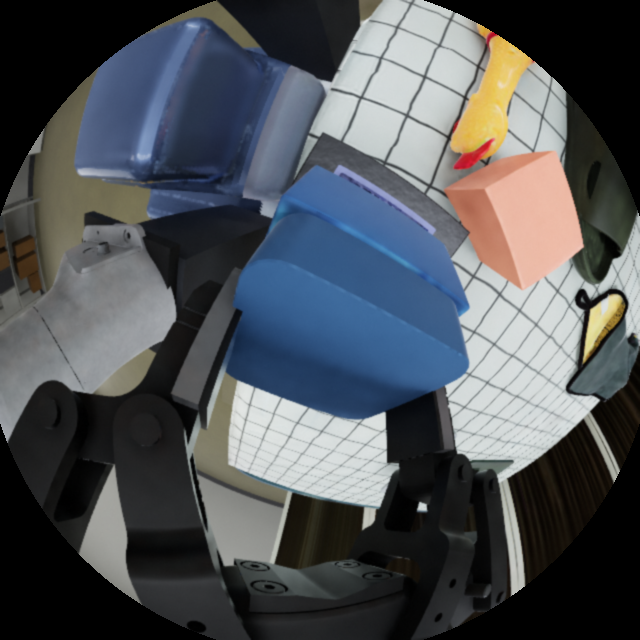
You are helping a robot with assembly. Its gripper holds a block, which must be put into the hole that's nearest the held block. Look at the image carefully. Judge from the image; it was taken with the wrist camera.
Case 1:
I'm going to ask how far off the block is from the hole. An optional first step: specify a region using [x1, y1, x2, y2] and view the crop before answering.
[190, 30, 560, 400]
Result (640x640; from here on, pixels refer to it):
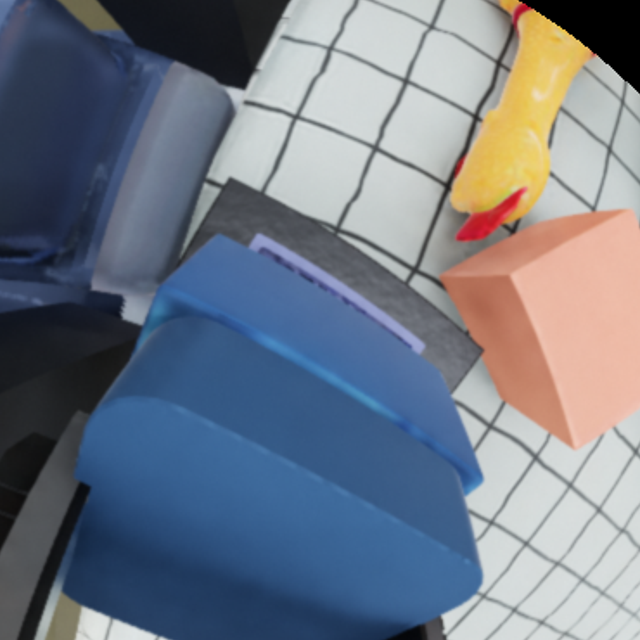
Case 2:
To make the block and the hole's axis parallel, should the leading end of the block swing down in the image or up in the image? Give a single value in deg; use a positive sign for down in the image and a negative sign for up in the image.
18.7
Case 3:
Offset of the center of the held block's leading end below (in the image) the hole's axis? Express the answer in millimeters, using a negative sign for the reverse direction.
-1
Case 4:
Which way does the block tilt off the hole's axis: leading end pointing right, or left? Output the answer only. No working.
right
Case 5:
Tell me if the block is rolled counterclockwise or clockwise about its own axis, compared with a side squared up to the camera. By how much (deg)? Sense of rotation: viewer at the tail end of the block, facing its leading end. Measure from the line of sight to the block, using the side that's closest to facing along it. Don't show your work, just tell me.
22.0° clockwise
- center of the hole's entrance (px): [292, 366]
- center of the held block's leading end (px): [273, 394]
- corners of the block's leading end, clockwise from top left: [216, 232], [441, 371], [306, 505], [132, 422]
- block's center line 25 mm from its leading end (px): [262, 458]
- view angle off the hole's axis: 10.3°
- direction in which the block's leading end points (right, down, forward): [0.18, -0.74, 0.65]
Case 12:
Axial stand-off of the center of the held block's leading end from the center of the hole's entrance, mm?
Hard to tell when looking along the axis: roughly 38 to 54 mm. A look from the side would settle it.
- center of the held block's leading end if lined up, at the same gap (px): [291, 397]
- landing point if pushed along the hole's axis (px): [279, 364]
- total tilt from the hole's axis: 18.8°
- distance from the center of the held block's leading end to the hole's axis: 5 mm
